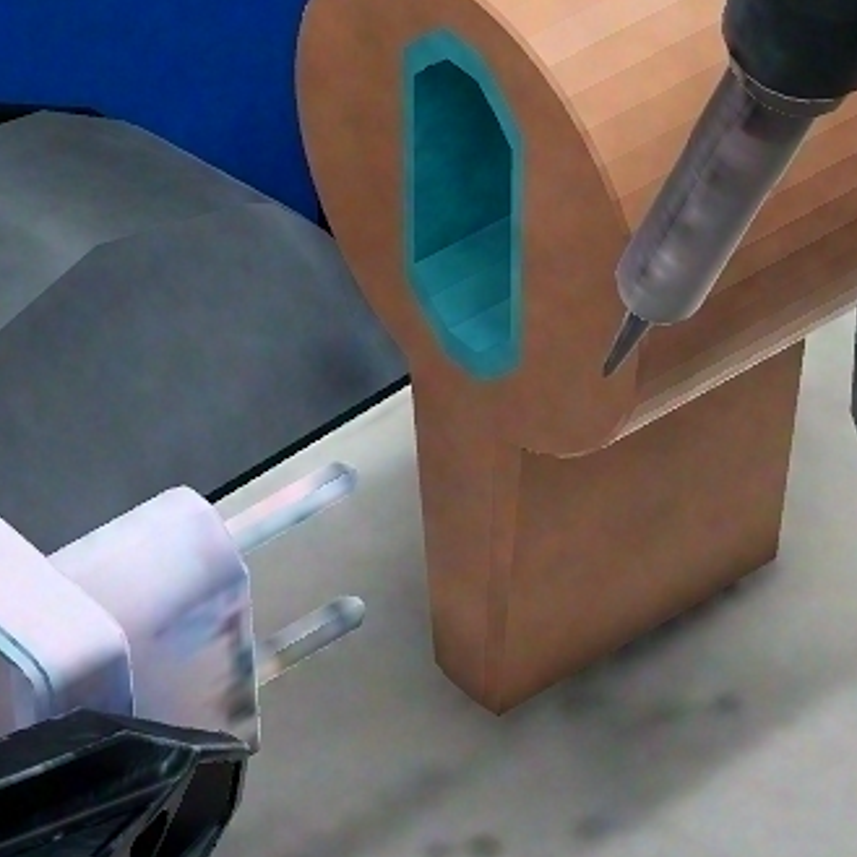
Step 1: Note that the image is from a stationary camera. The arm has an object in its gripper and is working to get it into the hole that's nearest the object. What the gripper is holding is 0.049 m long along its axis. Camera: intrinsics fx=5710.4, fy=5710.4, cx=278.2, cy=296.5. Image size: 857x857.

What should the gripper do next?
Move the object 2.51 cm toward the top of the picture and 0.90 cm nearer to the camera. Then guide it straight in.
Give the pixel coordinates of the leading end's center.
(356, 539)
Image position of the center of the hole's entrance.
(462, 208)
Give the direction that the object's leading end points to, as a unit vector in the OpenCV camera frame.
[0.79, -0.43, 0.44]
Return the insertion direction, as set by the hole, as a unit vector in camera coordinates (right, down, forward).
[0.79, -0.41, 0.46]
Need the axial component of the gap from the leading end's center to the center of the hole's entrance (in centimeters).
2.42
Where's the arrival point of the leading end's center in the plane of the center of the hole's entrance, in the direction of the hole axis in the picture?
(537, 440)
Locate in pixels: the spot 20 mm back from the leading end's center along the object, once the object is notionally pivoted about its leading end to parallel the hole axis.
(201, 623)
